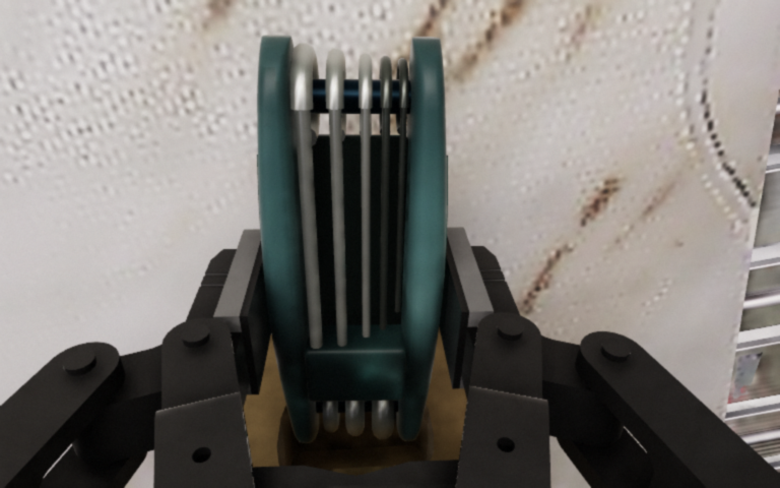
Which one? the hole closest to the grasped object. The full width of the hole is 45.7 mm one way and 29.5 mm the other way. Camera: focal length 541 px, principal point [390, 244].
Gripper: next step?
Tilt the grasped object's back end 5.0 degrees away from the viewer, pivoting on its leading end. Turn it 2.2 degrees anticlockwise, as seen from its back end. Then push it straight in.
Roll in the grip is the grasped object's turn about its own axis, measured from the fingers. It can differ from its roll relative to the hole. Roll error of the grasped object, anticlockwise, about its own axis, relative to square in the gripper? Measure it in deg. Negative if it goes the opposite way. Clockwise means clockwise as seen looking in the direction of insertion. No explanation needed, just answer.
-1.1
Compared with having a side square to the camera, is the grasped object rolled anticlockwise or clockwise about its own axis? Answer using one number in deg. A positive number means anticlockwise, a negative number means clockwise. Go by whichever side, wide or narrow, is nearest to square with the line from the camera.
-1.3
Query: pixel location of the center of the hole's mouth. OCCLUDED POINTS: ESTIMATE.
[355, 427]
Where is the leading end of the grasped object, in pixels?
[357, 426]
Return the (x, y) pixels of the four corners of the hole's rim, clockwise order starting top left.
[283, 397], [424, 389], [439, 462], [273, 473]
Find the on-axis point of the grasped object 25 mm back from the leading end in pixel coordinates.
[357, 365]
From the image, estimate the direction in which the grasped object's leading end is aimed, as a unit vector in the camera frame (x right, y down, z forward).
[-0.02, 0.85, 0.52]
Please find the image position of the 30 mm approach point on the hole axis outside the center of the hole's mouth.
[352, 346]
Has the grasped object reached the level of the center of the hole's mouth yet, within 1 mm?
Yes
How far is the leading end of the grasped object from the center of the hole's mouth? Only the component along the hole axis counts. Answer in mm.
0.5 mm
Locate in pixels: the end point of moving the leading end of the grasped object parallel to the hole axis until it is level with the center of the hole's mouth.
[357, 428]
